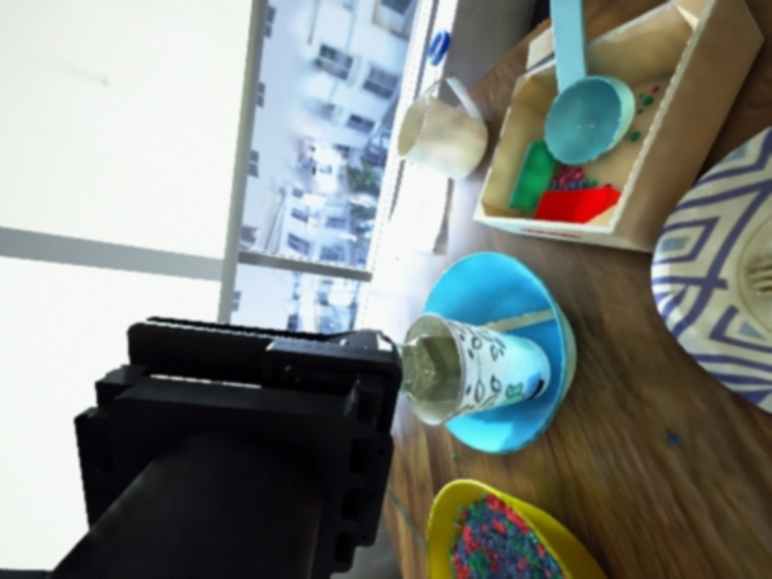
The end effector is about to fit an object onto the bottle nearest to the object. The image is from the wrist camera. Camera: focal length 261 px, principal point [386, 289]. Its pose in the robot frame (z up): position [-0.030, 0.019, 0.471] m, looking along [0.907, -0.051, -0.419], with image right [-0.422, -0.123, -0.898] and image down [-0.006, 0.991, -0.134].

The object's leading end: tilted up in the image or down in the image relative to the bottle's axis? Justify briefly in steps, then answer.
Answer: Leading end at [383, 365]
10 mm back along its center line: [371, 368]
If it were straight, that would be at [370, 365]
The difference has a component of 2.4 px down in the image
At about 1.52 px/mm, that's 2.4 / 1.52 = 1.6 mm
Its tail end leans asin(1.6 / 10) = 9° that way, so its leading end points up in the image
So: up
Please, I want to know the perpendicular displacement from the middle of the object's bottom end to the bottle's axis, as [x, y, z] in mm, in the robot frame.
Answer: [13.9, 5.2, 0.0]
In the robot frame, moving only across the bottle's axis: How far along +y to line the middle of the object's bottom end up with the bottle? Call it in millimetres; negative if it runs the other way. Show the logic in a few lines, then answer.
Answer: Move down in the image ≈ 1.4 mm, along [-0.26, 0.97, 0.00]
Move farther from the camera ≈ 14.8 mm, along [0.97, 0.26, 0.00]
y: 1.4 × 0.97 + 14.8 × 0.26 = 5.2 mm
So: 5.2
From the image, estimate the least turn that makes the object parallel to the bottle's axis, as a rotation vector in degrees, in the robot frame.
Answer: [7, 9, 0]
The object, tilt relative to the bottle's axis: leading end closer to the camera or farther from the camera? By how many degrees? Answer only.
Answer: 7° farther
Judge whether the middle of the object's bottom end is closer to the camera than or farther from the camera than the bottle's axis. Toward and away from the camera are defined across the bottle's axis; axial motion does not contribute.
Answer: closer
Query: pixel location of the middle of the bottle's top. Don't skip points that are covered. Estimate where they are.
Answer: [393, 367]
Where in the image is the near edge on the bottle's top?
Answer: [406, 368]
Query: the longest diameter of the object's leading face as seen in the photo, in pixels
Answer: 66
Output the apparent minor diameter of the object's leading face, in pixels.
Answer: 34
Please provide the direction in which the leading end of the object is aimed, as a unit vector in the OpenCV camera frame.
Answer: [0.83, 0.01, 0.56]
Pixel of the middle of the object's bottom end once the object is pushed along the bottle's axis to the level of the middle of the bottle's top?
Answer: [403, 366]
